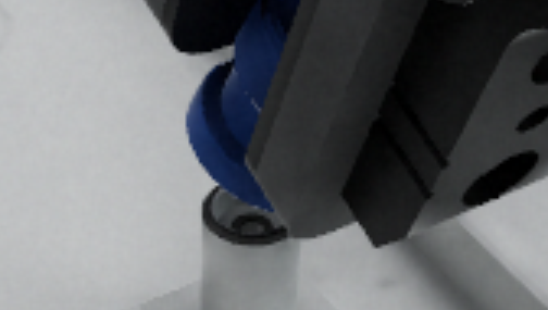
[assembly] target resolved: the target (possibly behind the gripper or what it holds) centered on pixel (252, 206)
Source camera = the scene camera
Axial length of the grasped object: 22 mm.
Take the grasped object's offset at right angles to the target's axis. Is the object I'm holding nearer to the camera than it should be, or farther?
It's farther than it should be.
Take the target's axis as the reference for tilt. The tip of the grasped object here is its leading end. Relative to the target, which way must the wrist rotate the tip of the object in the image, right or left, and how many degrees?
Right, 21 degrees
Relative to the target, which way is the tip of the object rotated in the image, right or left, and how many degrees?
Left, 21 degrees
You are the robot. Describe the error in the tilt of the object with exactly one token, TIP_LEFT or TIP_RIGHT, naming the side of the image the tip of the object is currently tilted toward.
TIP_LEFT
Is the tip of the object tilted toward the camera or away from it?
away
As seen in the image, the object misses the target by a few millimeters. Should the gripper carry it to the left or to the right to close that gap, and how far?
To the left, 0.9 mm
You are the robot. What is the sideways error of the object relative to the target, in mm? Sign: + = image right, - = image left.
+0.9 mm
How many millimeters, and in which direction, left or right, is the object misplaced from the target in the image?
0.9 mm, right
